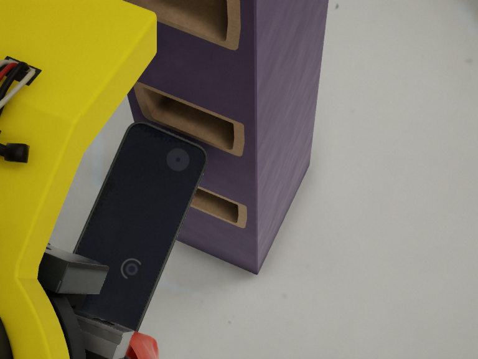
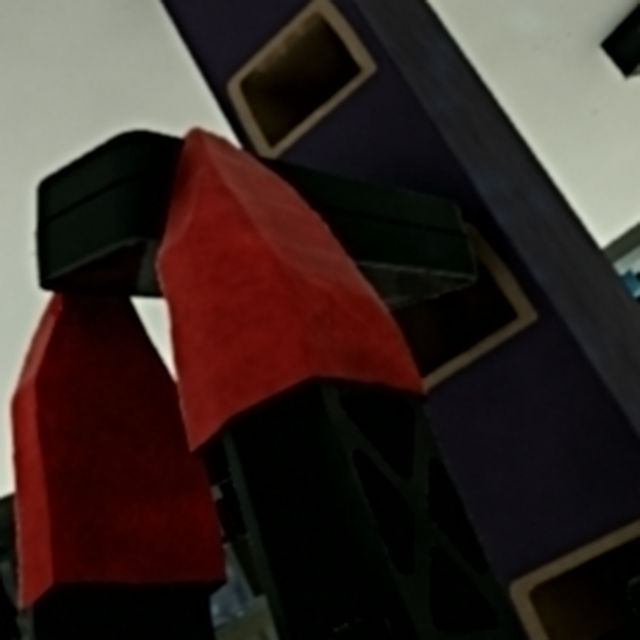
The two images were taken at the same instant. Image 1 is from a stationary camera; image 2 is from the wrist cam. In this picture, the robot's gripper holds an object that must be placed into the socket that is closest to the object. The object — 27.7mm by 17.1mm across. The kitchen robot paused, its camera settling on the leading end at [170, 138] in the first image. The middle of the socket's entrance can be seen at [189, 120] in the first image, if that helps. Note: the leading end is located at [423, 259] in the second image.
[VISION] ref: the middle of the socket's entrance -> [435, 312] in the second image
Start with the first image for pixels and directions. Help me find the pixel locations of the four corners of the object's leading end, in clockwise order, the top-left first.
[136, 117], [208, 148], [201, 158], [133, 128]
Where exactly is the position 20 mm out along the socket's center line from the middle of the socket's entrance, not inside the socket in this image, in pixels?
[161, 173]
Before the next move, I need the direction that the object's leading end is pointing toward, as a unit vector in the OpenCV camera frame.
[0.37, -0.91, 0.21]
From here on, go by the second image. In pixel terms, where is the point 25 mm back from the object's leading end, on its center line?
[350, 248]
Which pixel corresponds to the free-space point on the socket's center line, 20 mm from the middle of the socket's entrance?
[391, 320]
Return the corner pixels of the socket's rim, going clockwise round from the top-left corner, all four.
[361, 308], [465, 233], [518, 316], [406, 389]
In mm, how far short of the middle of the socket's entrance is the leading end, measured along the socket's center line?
4 mm
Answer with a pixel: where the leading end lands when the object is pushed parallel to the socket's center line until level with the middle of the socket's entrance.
[431, 258]
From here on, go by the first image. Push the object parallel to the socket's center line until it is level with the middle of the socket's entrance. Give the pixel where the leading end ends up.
[175, 127]
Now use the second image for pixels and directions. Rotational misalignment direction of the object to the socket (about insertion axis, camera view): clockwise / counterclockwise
clockwise
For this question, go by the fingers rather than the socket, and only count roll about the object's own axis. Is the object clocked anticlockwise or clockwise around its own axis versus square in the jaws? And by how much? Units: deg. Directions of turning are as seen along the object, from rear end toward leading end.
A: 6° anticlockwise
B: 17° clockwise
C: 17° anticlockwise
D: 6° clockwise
B
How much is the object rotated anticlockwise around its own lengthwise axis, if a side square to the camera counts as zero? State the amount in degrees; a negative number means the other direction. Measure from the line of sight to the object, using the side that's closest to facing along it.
24
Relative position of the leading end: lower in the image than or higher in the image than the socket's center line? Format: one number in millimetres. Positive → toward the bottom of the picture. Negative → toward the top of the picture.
-12
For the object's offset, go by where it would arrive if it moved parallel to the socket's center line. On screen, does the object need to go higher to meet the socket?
No
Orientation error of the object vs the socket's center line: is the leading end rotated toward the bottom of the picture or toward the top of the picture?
down
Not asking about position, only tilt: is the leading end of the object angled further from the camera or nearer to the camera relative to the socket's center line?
nearer
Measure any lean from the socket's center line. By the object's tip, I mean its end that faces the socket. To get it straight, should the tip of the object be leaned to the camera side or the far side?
Lean it 6° to the far side.
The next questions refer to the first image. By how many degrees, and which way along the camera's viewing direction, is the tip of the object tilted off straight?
8° toward the camera
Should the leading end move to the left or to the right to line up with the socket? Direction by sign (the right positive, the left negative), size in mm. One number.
3
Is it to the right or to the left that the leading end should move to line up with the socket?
right
